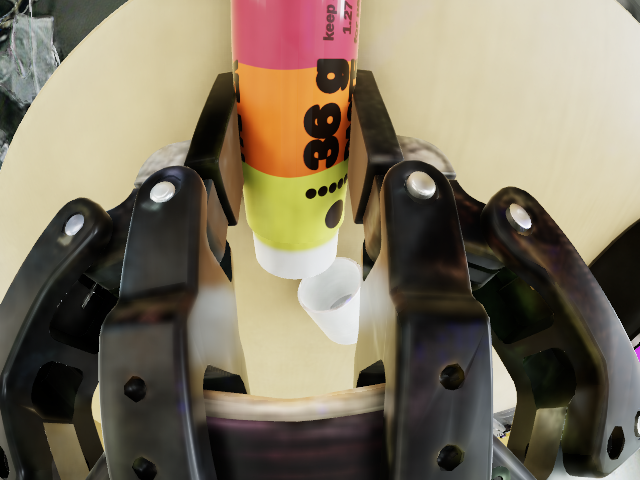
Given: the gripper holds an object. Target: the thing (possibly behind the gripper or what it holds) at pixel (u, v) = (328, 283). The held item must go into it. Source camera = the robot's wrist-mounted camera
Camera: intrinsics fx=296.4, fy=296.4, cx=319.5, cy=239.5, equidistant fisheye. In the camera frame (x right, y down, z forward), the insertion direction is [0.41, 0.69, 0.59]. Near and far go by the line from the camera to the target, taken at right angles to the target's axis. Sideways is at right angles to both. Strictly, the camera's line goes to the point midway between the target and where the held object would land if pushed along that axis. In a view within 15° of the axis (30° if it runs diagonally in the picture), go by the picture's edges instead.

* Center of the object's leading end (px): (296, 250)
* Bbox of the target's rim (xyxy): [299, 258, 359, 310]
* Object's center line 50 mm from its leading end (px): (294, 95)
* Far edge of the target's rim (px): (316, 265)
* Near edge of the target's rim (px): (343, 303)
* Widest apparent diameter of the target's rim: 66 px
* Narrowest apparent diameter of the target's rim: 46 px
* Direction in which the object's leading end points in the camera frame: [-0.03, 0.78, 0.63]
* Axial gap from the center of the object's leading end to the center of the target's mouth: 29 mm
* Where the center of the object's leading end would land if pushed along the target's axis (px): (330, 299)
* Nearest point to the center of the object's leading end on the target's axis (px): (296, 233)

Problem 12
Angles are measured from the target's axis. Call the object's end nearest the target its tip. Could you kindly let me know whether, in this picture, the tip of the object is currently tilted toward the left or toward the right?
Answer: The tip is tilted toward the left.

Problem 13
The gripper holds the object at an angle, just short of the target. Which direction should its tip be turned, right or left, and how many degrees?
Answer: Right, 24 degrees

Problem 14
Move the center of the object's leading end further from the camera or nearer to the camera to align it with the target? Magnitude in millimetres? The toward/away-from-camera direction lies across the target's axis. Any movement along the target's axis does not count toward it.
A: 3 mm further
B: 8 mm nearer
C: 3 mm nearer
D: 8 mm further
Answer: D

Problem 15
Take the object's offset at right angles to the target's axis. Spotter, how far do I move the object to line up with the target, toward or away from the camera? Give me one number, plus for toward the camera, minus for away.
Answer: -8 mm
